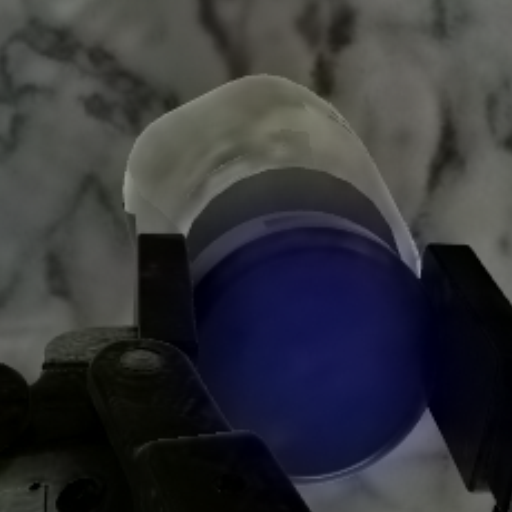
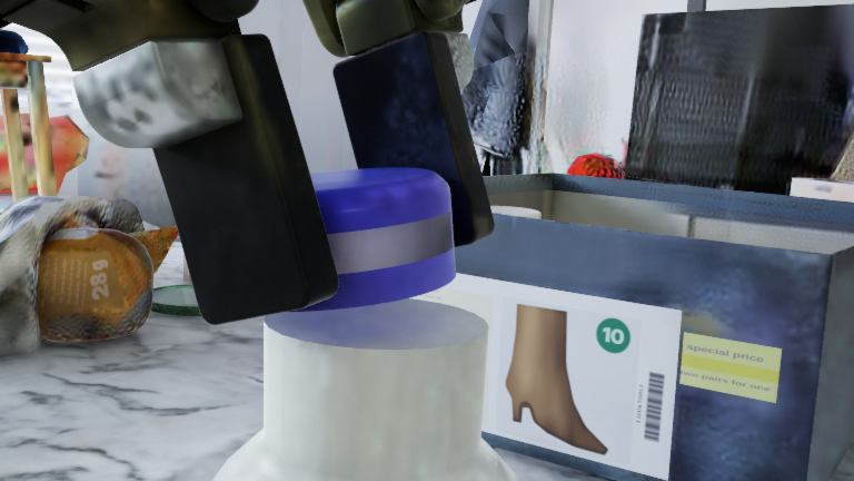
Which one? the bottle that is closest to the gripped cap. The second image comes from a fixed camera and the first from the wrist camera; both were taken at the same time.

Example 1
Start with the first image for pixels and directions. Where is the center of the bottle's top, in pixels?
[290, 279]
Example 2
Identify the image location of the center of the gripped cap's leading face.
[293, 331]
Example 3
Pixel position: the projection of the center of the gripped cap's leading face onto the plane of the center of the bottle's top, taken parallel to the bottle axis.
[291, 327]
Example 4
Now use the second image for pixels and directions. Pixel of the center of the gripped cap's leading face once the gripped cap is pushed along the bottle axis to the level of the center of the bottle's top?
[337, 312]
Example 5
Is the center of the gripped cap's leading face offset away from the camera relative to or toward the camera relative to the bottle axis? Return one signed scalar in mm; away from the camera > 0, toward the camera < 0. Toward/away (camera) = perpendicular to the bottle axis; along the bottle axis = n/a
4.2
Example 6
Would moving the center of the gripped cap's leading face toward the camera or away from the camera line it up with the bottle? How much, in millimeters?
toward, 4.2 mm
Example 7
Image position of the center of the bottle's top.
[377, 319]
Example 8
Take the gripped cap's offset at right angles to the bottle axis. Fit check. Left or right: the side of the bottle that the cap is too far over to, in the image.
Left
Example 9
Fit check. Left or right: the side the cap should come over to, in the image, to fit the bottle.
Right
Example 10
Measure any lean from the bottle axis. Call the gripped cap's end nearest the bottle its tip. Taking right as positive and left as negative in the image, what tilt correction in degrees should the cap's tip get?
-8.0°
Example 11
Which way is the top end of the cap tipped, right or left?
It's tipped left.
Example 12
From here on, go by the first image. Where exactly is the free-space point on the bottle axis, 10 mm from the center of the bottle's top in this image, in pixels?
[295, 287]
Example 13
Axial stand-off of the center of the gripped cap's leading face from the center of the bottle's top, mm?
4.5 mm
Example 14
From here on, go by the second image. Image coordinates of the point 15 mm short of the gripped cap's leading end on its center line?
[329, 194]
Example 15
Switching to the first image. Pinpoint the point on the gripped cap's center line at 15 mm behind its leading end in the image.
[309, 360]
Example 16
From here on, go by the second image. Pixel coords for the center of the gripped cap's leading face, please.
[338, 285]
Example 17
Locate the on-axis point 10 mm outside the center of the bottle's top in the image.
[380, 258]
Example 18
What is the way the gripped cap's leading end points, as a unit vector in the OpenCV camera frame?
[0.09, 0.98, 0.16]
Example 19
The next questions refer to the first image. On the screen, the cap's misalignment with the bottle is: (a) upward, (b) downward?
(b) downward
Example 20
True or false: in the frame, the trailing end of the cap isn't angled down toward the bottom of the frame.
False
